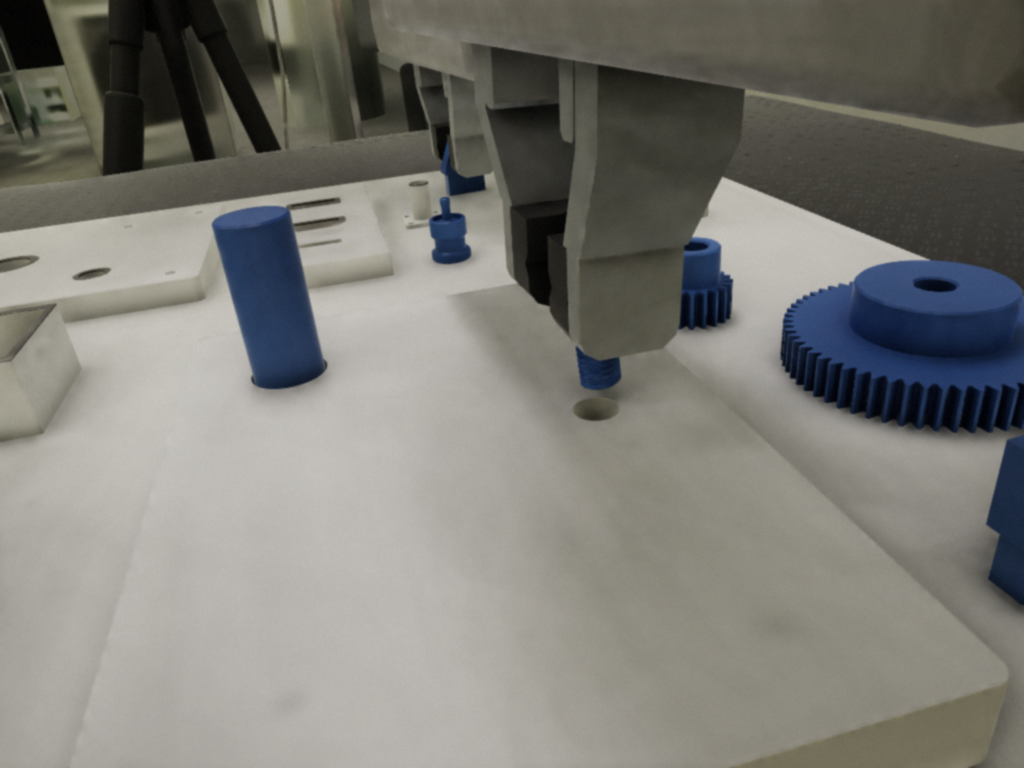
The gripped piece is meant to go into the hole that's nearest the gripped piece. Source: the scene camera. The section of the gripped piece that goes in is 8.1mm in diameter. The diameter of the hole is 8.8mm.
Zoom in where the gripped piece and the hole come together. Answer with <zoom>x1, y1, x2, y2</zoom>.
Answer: <zoom>530, 350, 640, 460</zoom>
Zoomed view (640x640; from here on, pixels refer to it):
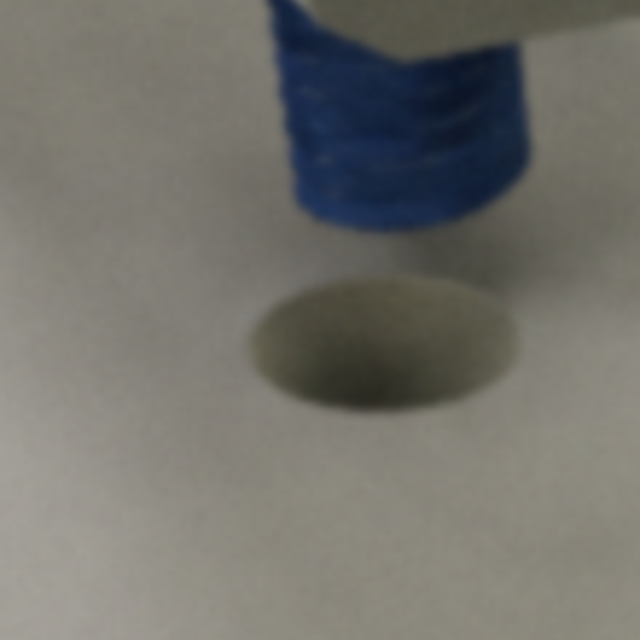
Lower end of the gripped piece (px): (412, 170)
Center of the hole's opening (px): (386, 339)
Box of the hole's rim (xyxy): [252, 274, 521, 407]
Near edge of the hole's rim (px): (388, 407)
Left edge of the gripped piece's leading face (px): (290, 183)
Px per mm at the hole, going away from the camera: 14.9
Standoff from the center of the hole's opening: 0.0036 m
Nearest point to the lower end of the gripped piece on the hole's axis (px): (382, 243)
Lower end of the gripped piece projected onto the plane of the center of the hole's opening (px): (416, 265)
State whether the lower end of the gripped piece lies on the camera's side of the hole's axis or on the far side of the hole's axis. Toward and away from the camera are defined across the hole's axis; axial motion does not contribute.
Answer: Far side
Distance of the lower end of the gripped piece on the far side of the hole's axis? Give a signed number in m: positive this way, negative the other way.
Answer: 0.0050
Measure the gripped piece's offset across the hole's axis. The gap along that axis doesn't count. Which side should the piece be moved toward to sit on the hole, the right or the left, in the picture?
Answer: left
